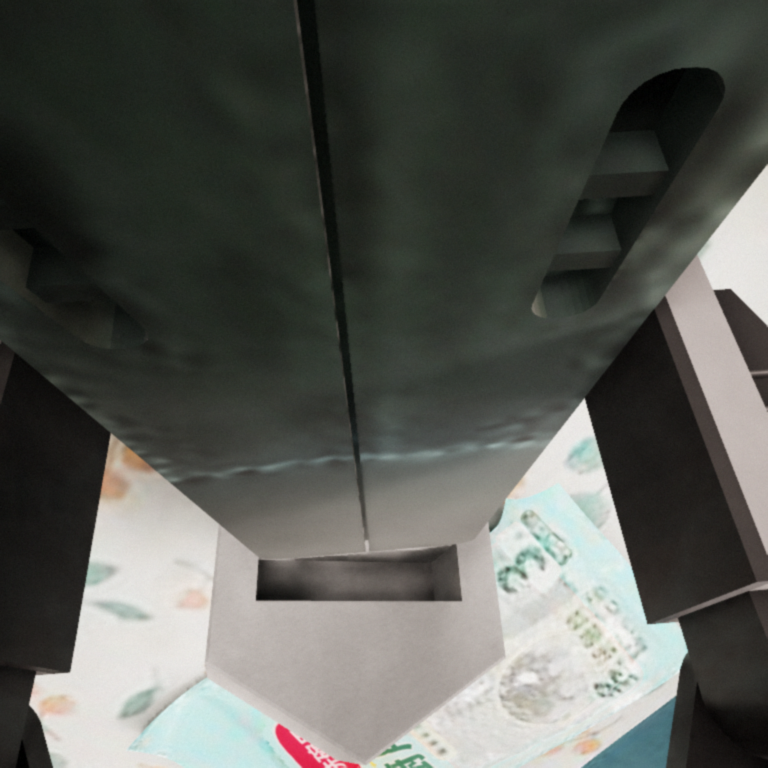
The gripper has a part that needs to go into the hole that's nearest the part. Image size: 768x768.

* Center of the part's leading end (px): [365, 525]
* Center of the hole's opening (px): [362, 569]
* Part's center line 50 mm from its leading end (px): [360, 479]
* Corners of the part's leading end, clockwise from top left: [271, 507], [455, 492], [462, 543], [271, 559]
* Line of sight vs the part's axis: 12°
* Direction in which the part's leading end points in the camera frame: [-0.01, 0.42, 0.91]
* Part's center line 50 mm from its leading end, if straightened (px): [410, 460]
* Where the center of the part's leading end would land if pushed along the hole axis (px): [354, 541]

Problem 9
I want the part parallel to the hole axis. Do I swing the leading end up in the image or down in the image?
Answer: Down

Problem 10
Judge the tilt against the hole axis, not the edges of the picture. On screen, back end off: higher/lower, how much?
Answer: Lower, 6°

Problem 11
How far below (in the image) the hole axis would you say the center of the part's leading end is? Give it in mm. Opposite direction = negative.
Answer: -9

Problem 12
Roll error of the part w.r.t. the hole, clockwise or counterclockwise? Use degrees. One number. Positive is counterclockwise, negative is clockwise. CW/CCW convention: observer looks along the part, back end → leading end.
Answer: 3

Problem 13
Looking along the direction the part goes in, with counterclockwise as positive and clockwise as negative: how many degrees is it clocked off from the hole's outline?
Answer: 3°

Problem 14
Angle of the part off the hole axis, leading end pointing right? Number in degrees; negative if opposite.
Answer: 13

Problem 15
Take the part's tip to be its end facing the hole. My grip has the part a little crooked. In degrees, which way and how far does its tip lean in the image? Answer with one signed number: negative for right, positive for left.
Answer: -13°
